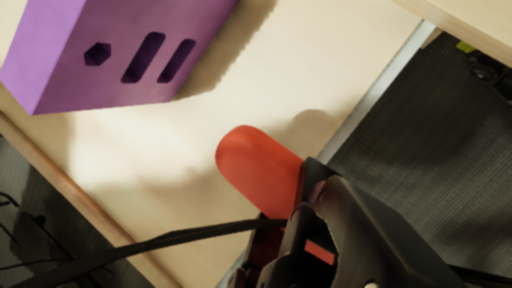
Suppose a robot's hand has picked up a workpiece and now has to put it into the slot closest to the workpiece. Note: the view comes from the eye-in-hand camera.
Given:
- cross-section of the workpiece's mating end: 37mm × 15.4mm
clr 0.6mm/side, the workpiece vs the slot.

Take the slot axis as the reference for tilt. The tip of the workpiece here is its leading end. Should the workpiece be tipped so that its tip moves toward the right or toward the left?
Its tip should move toward the right.
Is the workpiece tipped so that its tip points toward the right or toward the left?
Its tip points toward the left.
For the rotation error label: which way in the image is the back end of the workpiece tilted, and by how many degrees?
Right, 7°
